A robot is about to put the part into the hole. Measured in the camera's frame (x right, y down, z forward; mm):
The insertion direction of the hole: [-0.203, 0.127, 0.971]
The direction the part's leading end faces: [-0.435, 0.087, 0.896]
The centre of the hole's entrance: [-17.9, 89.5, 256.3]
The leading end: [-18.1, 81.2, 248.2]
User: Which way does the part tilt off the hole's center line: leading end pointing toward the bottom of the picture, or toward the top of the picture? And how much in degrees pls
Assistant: 2° up
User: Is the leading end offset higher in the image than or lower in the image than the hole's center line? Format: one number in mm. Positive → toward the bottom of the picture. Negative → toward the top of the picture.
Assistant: -7.2
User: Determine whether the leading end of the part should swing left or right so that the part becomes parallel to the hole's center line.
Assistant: right
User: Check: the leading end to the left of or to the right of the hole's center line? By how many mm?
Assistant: 2.1 mm left
